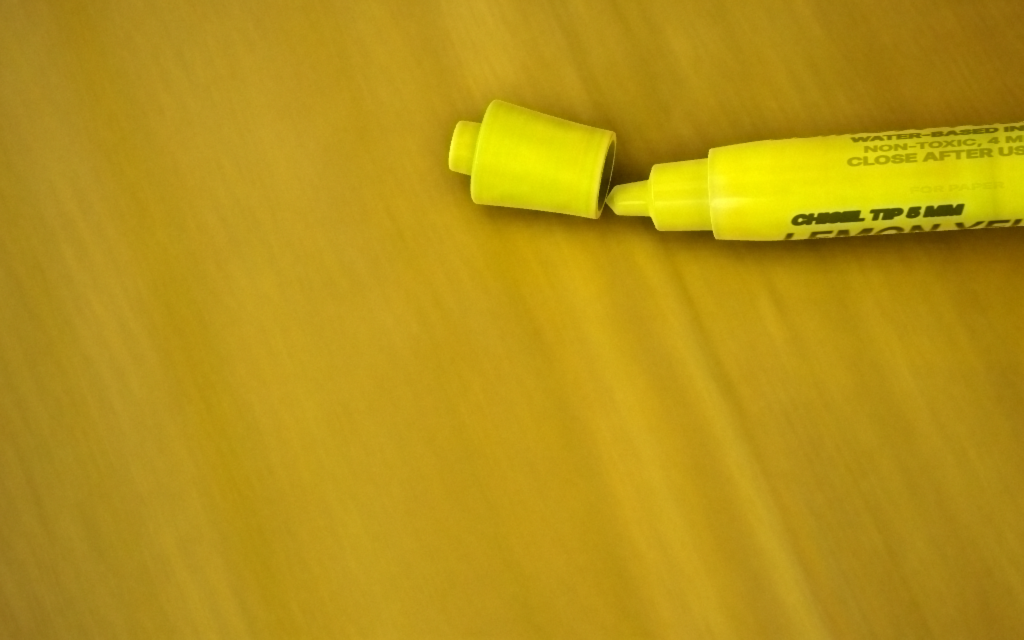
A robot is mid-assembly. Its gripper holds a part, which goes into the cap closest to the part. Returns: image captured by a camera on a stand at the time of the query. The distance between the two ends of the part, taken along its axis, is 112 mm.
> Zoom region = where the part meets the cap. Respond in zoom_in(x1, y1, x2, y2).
zoom_in(550, 80, 780, 310)
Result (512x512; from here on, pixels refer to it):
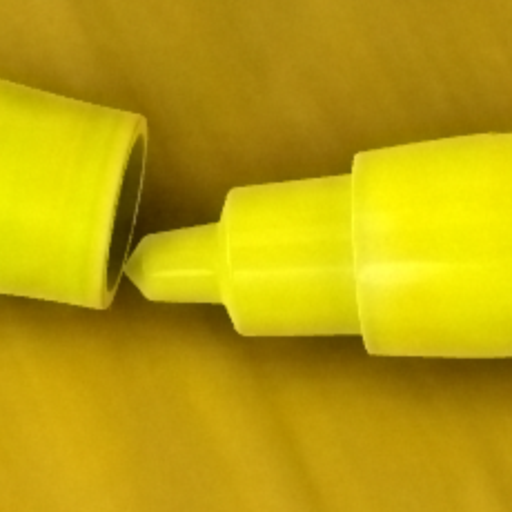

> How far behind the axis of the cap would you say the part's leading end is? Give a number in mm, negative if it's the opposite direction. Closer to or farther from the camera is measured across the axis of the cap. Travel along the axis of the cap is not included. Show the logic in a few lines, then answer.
Leading end at (122, 269), cap at (125, 212)
Gap along the axis ≈ 0.7 mm
Pushed straight in, it lands at (113, 267)
Its miss has a component of 0.2 px toward the viewer
Scale that way ≈ 1.53 px/mm
Offset = 0.2 / 1.53 = 0.1 mm
=> -0.1

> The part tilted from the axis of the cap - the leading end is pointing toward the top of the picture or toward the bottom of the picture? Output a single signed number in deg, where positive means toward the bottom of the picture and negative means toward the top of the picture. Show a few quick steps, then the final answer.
Leading end at (122, 269)
20 mm back along its center line: (374, 252)
If it were straight, that would be at (370, 319)
The difference has a component of 66.1 px toward the top of the picture
At about 12.74 px/mm, that's 66.1 / 12.74 = 5.2 mm
Its tail end leans asin(5.2 / 20) = 15° that way, so its leading end points toward the bottom of the picture
=> +15

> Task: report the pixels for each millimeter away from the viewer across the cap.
1.5

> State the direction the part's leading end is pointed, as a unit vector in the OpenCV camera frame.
[-0.99, 0.06, 0.16]

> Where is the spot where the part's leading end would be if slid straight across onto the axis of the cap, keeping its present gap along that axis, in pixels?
(133, 214)
